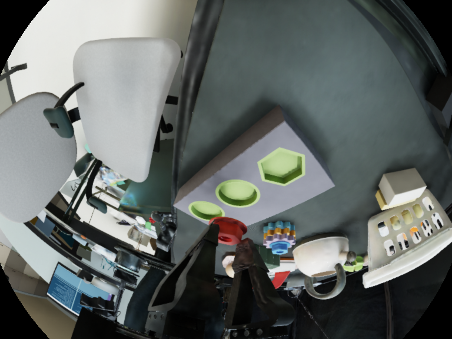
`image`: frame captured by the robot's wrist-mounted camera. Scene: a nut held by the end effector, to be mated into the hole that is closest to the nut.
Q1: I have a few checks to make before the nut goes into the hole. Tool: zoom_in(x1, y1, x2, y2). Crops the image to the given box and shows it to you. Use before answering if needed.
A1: zoom_in(180, 160, 290, 270)
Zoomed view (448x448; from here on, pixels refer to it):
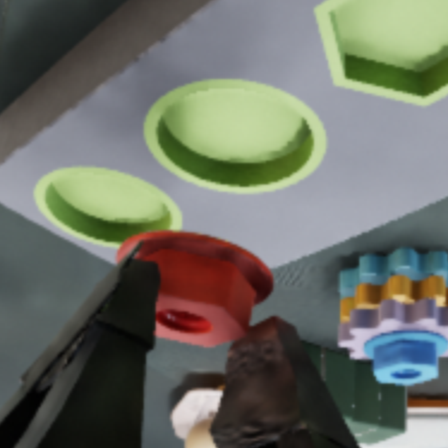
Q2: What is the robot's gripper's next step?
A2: Tilt the nut's tail end 3.4° right, pivoting on its leading end. Move the nut 5 mm right and 3 mm closer to the camera. Then slide it straight in.
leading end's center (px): (195, 269)
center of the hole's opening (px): (234, 141)
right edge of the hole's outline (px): (312, 151)
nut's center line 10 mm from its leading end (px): (186, 310)
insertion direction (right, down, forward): [0.14, -0.69, 0.71]
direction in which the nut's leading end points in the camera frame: [0.20, -0.68, 0.70]
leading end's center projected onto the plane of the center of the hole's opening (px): (213, 146)
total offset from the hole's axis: 6 mm
